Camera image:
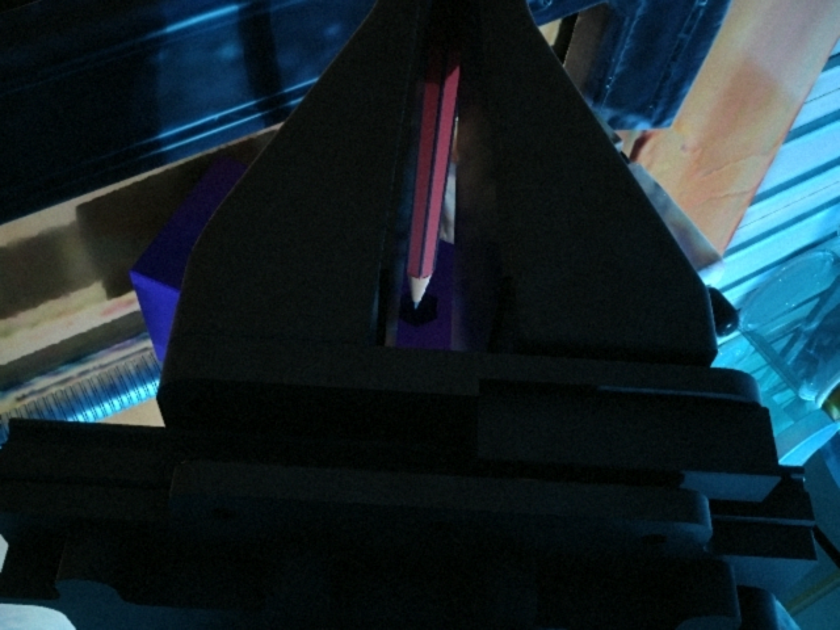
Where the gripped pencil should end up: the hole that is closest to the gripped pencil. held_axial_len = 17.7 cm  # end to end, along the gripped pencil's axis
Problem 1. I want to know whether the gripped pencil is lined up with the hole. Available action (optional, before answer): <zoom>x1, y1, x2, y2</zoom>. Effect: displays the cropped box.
<zoom>360, 220, 500, 360</zoom>
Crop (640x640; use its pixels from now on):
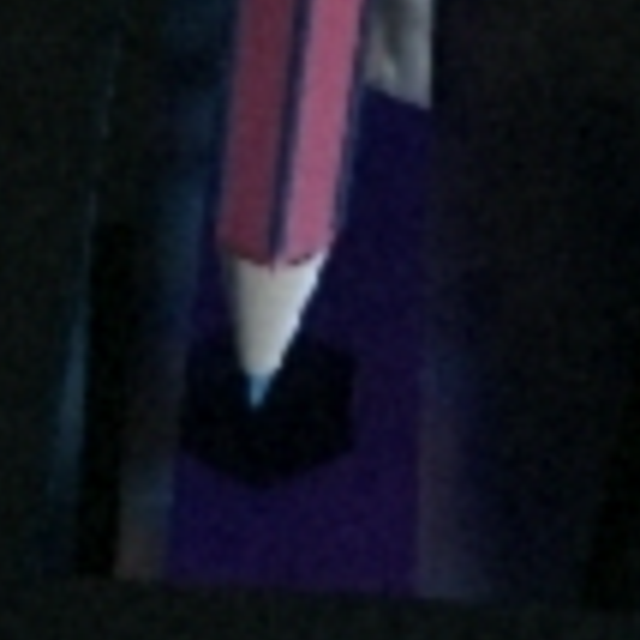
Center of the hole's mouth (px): [262, 400]
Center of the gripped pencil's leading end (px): [253, 402]
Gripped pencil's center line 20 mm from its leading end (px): [275, 213]
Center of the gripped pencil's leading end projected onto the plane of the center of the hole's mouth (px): [253, 412]
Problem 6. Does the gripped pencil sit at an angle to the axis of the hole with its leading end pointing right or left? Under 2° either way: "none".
none
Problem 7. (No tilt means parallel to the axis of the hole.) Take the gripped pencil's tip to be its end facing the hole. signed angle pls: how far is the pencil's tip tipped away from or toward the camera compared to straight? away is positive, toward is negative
+7°
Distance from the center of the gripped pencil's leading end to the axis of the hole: 1 mm
